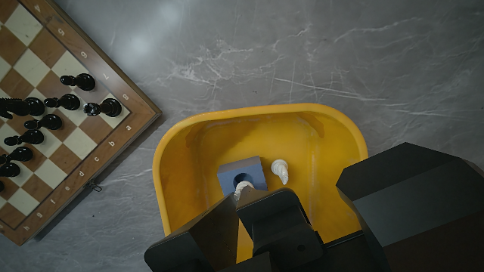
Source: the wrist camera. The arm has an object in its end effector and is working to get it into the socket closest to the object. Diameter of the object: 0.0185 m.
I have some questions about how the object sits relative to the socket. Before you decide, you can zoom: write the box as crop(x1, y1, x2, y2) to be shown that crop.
crop(190, 150, 290, 250)
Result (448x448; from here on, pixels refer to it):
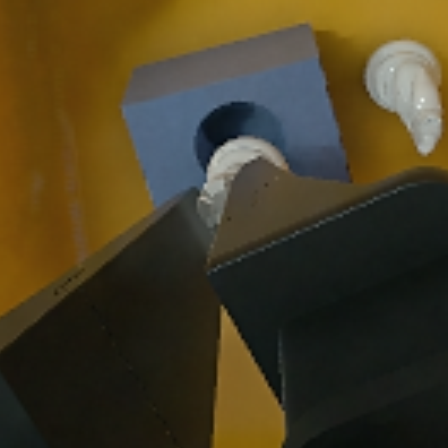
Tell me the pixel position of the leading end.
(249, 178)
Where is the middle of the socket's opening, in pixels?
(240, 144)
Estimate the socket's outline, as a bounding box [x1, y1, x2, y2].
[194, 101, 287, 187]
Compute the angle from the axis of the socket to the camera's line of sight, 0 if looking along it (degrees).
27°
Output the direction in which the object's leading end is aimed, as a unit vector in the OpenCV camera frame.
[0.18, 0.11, 0.98]
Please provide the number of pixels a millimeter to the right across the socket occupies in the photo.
4.4
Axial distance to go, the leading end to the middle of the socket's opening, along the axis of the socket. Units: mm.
5 mm
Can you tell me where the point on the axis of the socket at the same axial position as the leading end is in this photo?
(240, 155)
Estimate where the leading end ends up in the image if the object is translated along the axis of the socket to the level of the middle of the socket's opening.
(249, 167)
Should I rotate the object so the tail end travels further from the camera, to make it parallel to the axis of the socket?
Yes
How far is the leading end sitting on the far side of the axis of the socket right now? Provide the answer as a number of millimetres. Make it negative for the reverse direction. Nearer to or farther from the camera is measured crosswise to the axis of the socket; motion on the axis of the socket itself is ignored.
6
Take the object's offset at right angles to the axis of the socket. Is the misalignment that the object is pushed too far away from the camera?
Yes
